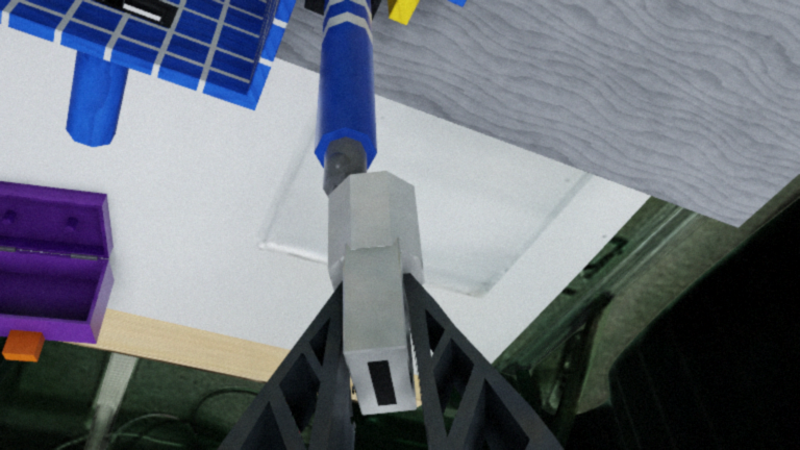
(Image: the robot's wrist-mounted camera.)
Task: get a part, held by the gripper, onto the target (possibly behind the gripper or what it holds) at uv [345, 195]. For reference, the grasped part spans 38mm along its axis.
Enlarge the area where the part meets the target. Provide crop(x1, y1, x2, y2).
crop(260, 100, 480, 320)
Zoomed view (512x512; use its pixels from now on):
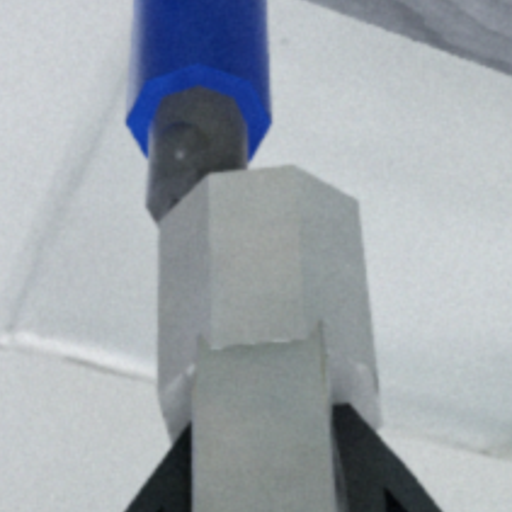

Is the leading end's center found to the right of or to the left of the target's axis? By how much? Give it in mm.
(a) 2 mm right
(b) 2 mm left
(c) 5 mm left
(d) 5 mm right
d

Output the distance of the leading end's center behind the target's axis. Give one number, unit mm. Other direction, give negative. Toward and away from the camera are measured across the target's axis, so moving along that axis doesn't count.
0

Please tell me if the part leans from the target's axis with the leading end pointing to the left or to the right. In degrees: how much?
0.9° left

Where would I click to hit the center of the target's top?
[197, 223]

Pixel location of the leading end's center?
[263, 236]

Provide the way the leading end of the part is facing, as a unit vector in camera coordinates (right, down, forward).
[-0.06, -0.75, 0.66]

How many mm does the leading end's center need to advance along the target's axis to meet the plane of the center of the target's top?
2 mm

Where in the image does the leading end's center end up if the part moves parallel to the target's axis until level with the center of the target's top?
[262, 218]

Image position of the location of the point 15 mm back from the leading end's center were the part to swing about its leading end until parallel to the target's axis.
[267, 372]
